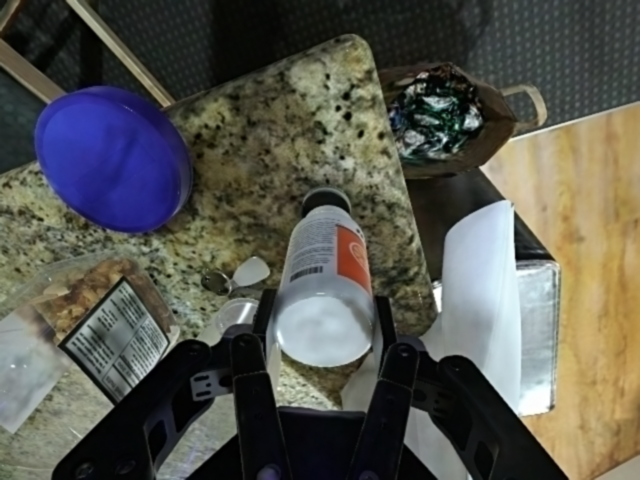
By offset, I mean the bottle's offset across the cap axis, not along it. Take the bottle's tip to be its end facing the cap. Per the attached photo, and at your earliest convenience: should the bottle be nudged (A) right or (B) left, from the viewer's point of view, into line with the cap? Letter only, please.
B

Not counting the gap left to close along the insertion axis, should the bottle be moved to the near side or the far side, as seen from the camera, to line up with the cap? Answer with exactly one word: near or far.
far

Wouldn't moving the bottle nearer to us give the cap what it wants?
No

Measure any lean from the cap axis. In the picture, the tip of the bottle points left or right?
left
